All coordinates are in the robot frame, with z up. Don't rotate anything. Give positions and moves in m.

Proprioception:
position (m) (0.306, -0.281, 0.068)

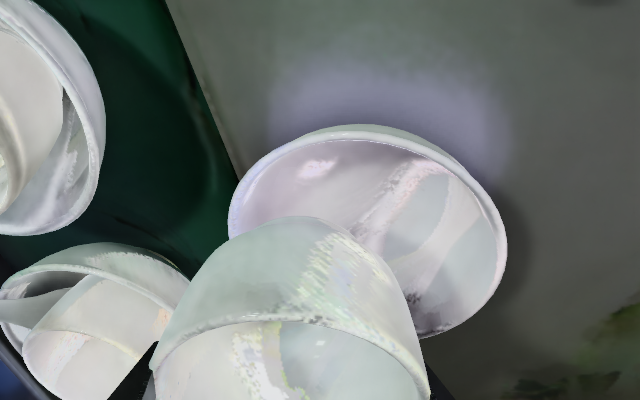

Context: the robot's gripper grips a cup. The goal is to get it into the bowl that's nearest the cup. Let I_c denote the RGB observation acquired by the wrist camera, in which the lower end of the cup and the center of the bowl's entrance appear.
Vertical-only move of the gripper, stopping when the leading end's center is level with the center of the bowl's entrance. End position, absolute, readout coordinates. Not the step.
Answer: (0.306, -0.281, 0.062)

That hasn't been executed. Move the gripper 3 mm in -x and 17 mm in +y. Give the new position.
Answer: (0.303, -0.264, 0.068)
